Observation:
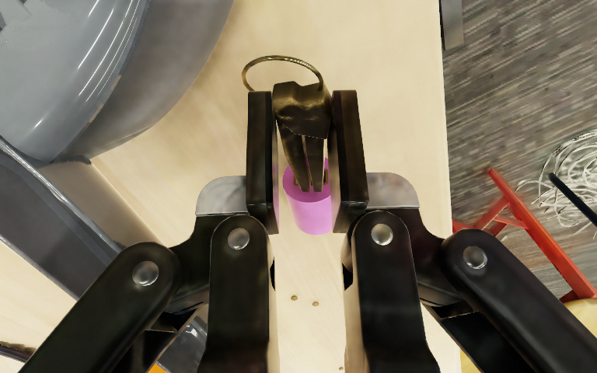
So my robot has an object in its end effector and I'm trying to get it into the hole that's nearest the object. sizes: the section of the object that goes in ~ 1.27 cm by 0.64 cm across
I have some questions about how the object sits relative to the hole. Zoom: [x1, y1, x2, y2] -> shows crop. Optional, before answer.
[190, 100, 340, 250]
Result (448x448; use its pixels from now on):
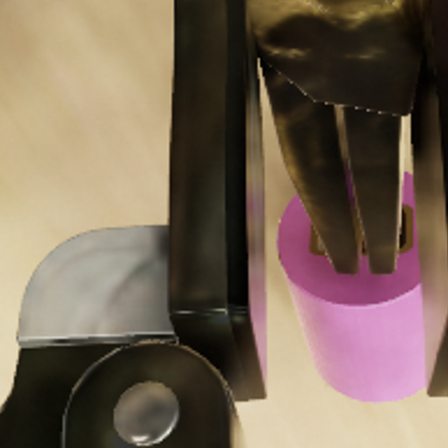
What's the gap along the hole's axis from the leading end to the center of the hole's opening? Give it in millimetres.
3.0 mm
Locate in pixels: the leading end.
(364, 259)
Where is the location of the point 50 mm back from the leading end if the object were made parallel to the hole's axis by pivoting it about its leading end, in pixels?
(325, 25)
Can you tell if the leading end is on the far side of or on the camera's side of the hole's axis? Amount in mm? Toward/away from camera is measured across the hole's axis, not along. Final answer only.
camera's side, 7.4 mm
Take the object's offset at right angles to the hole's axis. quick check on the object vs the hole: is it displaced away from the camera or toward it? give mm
toward the camera, 7.4 mm
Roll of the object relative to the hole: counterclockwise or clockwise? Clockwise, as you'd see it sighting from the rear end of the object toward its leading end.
clockwise
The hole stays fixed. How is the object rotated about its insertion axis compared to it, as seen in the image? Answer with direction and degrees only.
clockwise 7 degrees
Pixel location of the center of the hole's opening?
(361, 231)
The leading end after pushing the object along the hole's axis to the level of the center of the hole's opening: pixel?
(366, 269)
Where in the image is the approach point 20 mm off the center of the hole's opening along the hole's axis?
(348, 156)
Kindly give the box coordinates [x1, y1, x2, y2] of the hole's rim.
[317, 208, 405, 253]
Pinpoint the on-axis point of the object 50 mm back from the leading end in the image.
(333, 67)
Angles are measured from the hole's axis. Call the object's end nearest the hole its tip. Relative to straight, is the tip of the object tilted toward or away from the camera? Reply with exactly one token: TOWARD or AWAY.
AWAY
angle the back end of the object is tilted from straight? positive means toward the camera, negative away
+7°
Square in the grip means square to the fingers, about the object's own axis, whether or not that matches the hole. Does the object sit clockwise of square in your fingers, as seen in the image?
Yes
